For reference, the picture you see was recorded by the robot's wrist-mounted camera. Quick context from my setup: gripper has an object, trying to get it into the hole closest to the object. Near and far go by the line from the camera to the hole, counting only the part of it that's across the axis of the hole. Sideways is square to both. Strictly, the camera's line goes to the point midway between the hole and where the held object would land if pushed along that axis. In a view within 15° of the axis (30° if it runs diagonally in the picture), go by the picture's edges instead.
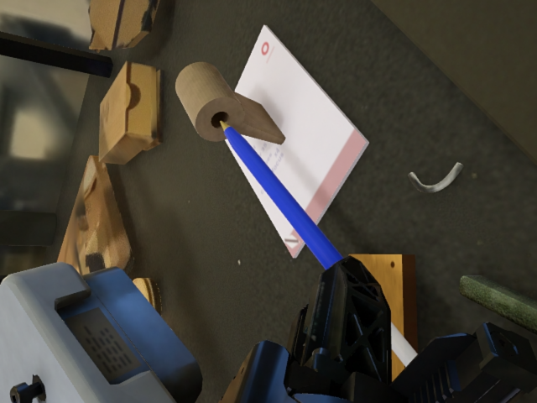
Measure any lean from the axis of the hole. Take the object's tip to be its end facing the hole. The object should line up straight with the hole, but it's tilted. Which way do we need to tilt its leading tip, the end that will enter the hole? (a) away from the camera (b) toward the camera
a
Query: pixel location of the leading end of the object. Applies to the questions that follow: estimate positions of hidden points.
[220, 121]
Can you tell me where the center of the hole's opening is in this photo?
[220, 120]
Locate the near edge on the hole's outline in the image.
[216, 113]
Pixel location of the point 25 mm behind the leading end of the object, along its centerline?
[241, 146]
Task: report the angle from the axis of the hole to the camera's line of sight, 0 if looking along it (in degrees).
37.8
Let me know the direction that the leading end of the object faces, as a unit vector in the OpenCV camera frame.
[-0.49, -0.64, 0.59]
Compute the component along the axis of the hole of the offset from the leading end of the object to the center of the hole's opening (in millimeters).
0.8
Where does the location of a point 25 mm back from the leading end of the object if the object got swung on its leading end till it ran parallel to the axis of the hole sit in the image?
[236, 146]
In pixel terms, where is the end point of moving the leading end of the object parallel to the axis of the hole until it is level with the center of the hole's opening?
[220, 120]
